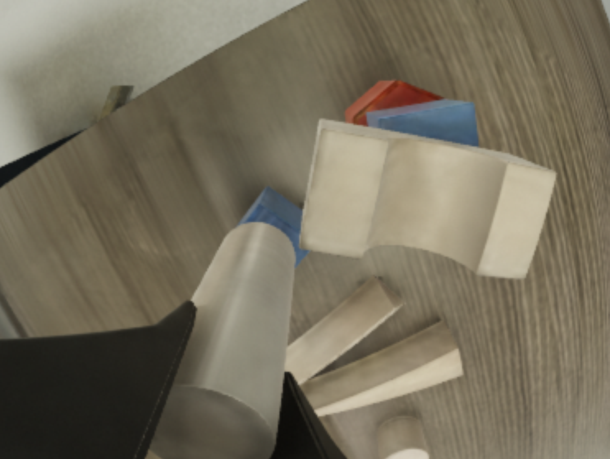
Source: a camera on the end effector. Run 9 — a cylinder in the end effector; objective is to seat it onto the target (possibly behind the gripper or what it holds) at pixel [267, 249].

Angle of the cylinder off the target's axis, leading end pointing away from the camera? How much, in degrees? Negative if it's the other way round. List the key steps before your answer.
Leading end at [257, 257]
50 mm back along its center line: [234, 331]
If it were straight, that would be at [232, 330]
The difference has a component of 0.8 px further from the camera
At about 2.88 px/mm, that's 0.8 / 2.88 = 0.3 mm
Its back end leans asin(0.3 / 50) = 0° that way
So: 0
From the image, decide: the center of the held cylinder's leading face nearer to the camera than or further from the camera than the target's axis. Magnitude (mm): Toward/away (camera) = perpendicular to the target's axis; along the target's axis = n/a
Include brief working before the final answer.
Leading end at [257, 257], target at [267, 249]
Gap along the axis ≈ 13.9 mm
Pushed straight on, it lands at [261, 243]
Its miss has a component of 3.4 px nearer to the camera
Scale that way ≈ 2.19 px/mm
Offset = 3.4 / 2.19 = 1.6 mm
So: Nearer, 1.6 mm
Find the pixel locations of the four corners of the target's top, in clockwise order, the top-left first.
[259, 202], [317, 243], [275, 291], [220, 253]
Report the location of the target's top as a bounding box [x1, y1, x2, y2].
[220, 202, 317, 291]
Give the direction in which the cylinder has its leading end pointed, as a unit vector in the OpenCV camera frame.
[0.15, -0.16, 0.98]
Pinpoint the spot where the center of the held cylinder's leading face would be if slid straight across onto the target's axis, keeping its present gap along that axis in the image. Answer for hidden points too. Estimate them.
[263, 263]
